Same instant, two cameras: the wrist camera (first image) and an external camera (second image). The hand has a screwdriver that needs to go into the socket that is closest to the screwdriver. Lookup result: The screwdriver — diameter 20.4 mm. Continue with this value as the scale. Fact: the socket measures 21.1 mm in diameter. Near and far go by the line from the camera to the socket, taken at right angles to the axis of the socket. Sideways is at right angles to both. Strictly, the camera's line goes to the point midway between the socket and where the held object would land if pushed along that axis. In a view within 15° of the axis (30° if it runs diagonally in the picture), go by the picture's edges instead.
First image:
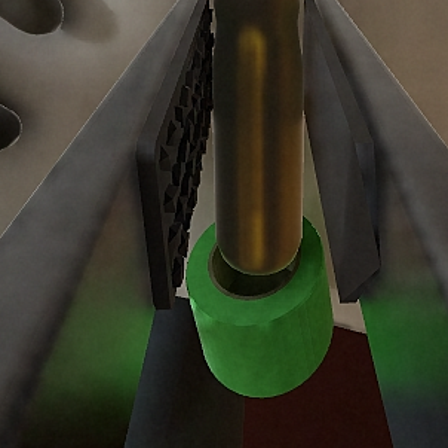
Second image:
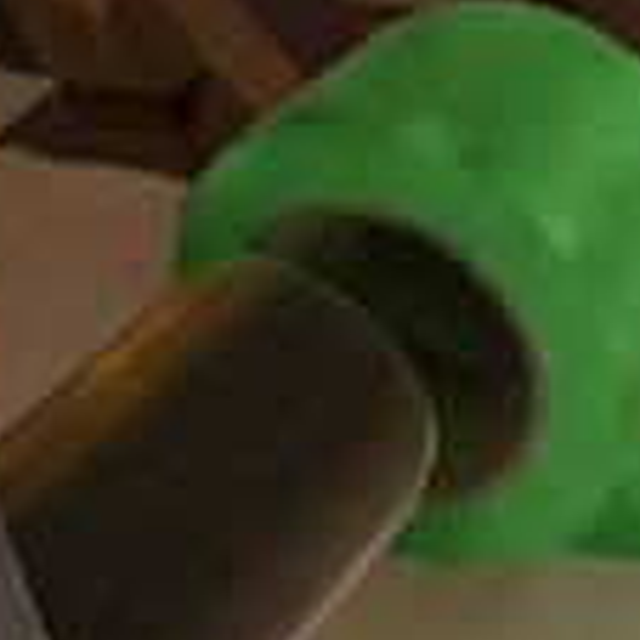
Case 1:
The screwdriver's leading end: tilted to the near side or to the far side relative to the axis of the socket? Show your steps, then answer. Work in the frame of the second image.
If it were straight, the screwdriver would be seen about 47° from end-on
It's seen about 57° from end-on
Its back end leans 57 - 47 = 10° to the far side, so its leading end points to the near side
Final answer: Near side

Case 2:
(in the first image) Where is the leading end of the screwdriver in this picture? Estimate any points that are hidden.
[259, 250]

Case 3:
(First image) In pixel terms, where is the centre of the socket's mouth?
[254, 255]

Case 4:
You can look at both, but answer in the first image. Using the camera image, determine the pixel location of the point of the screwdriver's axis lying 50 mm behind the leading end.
[256, 45]

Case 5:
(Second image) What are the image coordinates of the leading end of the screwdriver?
[329, 358]

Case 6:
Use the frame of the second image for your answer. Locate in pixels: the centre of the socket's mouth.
[386, 358]

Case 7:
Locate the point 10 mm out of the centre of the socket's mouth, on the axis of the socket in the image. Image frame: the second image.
[303, 444]

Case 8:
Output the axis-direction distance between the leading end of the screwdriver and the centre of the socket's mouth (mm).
3.2 mm

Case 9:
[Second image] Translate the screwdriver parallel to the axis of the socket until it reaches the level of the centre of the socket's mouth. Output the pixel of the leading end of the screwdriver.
[354, 333]

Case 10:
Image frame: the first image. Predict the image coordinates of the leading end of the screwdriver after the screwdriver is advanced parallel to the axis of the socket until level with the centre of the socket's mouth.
[261, 261]

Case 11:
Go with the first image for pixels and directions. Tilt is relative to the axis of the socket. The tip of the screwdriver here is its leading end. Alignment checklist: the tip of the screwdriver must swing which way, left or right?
right
